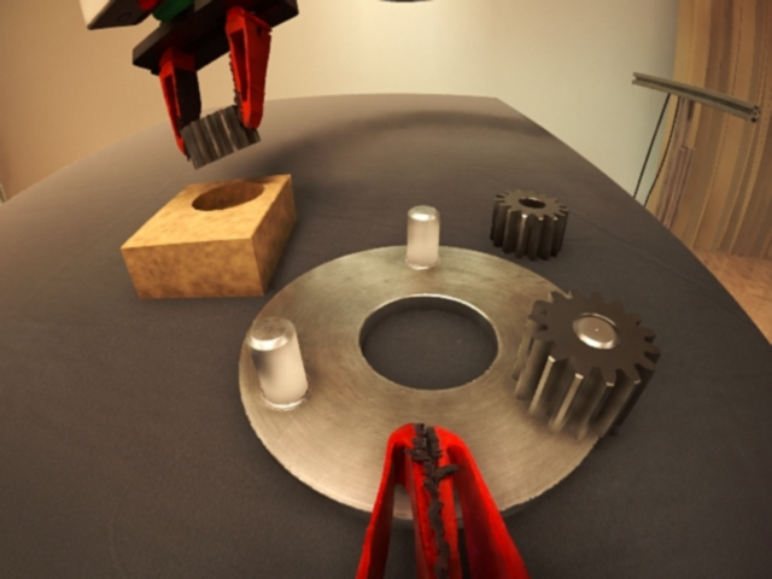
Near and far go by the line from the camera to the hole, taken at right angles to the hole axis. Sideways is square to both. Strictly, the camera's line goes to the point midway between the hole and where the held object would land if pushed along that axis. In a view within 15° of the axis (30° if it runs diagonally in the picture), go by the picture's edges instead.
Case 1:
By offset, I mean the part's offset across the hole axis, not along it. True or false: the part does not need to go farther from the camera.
True

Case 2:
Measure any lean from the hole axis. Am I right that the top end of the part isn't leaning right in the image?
Yes

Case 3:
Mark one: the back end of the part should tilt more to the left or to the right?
right

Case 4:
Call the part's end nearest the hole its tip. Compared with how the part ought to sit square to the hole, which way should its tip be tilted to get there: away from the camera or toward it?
Away from the camera

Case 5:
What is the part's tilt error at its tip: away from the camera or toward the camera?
The tip is off by 12° toward the camera.

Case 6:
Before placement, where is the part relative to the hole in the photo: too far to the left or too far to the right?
It's too far to the right.

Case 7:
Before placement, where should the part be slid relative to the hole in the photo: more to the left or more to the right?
It should be slid more to the left.

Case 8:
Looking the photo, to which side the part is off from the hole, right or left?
Right
